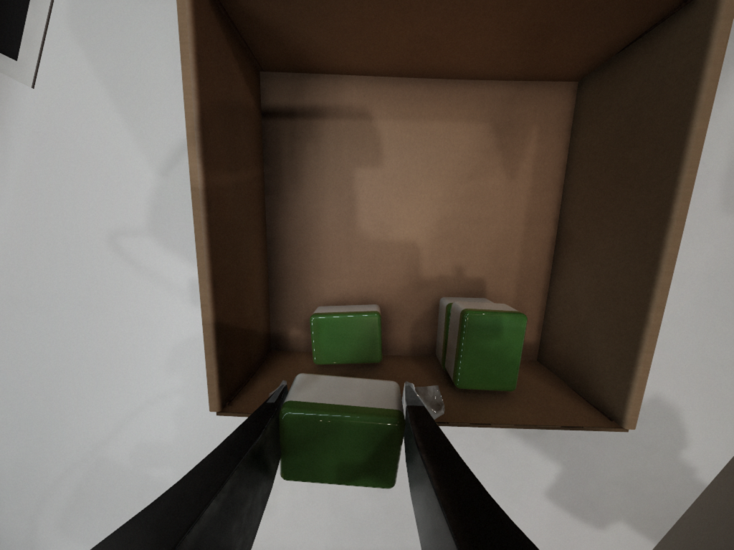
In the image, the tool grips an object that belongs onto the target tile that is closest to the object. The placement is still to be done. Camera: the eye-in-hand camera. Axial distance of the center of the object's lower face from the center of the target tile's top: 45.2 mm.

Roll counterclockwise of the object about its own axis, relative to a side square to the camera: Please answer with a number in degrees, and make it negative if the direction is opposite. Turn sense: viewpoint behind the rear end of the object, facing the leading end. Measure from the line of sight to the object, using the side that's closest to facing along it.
+2.3
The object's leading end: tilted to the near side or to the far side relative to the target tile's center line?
Near side
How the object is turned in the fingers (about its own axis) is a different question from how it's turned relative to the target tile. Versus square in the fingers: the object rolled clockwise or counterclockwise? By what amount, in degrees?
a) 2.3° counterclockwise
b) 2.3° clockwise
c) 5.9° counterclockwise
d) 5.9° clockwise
d
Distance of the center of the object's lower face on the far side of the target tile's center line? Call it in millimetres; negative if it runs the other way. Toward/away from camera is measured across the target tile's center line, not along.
+9.1
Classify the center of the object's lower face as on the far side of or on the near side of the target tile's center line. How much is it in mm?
Far side, 9.1 mm
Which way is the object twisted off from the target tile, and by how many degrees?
Clockwise, 7.1°
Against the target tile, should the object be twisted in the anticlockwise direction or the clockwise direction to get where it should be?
anticlockwise
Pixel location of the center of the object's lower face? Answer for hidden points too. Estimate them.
(345, 405)
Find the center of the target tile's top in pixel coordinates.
(346, 340)
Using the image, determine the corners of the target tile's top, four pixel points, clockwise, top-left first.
(309, 316), (380, 314), (382, 364), (312, 365)
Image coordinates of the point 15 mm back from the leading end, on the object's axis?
(341, 436)
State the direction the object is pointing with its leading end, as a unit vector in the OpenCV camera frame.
[0.02, -0.28, 0.96]
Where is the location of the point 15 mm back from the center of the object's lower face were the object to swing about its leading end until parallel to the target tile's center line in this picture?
(341, 433)
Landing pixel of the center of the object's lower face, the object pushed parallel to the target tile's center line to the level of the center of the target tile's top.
(353, 355)
